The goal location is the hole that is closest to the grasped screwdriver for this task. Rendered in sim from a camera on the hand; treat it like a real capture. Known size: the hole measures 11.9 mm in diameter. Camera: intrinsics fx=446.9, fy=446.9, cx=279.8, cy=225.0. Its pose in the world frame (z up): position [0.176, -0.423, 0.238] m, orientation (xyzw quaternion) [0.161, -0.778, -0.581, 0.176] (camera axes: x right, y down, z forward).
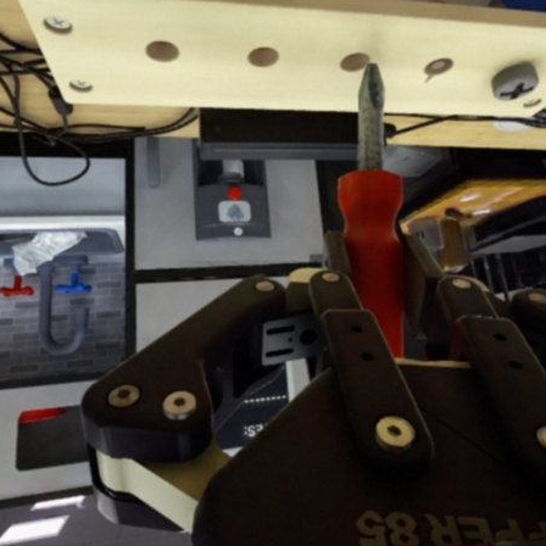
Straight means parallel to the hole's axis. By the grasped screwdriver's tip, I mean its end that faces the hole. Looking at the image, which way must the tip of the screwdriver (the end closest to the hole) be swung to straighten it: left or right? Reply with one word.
left

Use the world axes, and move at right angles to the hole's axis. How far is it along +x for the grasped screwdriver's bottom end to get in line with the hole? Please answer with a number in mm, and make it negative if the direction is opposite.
3.9

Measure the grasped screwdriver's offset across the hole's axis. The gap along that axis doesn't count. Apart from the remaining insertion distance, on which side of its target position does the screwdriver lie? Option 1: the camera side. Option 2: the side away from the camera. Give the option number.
1

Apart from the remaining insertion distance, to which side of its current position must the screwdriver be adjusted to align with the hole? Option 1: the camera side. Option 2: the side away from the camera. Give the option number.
2

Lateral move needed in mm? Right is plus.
-6.7 mm

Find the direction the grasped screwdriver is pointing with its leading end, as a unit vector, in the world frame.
[-0.13, -0.08, -0.99]

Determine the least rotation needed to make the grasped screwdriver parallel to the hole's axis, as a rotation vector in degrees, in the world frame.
[5, -7, 0]
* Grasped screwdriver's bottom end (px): (371, 65)
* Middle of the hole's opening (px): (355, 62)
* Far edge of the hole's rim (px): (356, 70)
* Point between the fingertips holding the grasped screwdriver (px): (367, 255)
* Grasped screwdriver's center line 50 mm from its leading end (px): (370, 176)
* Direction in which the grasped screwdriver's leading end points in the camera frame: [0.07, -0.97, 0.25]
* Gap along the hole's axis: 4.1 mm
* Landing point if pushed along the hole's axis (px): (370, 56)
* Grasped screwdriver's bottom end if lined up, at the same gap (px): (356, 71)
